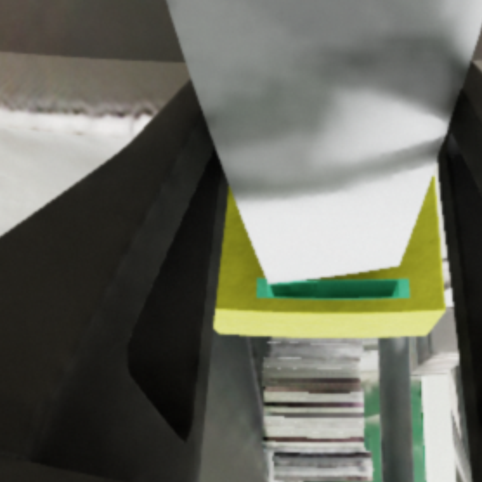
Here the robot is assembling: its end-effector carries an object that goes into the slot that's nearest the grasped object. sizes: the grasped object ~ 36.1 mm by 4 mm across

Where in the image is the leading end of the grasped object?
[332, 269]
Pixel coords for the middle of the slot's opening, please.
[333, 289]
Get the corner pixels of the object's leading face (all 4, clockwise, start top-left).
[266, 270], [396, 252], [399, 265], [268, 283]
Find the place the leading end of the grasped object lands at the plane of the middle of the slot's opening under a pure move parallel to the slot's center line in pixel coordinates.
[332, 277]
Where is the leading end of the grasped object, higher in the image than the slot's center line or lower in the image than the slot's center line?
Higher
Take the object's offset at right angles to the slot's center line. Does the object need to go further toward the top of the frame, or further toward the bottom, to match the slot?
Further toward the bottom
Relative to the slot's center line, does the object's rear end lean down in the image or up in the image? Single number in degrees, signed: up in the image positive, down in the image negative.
-1.4
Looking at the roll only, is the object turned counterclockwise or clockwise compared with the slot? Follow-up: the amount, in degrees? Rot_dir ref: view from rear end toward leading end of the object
Counterclockwise, 8.7°
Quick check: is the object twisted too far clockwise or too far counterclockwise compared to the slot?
counterclockwise
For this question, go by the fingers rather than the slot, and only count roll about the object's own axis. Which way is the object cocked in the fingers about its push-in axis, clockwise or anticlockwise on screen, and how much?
anticlockwise, 8.6°
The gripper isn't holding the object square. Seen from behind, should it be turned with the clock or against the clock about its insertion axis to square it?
It should be turned with the clock.
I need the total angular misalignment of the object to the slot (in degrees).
1.5°
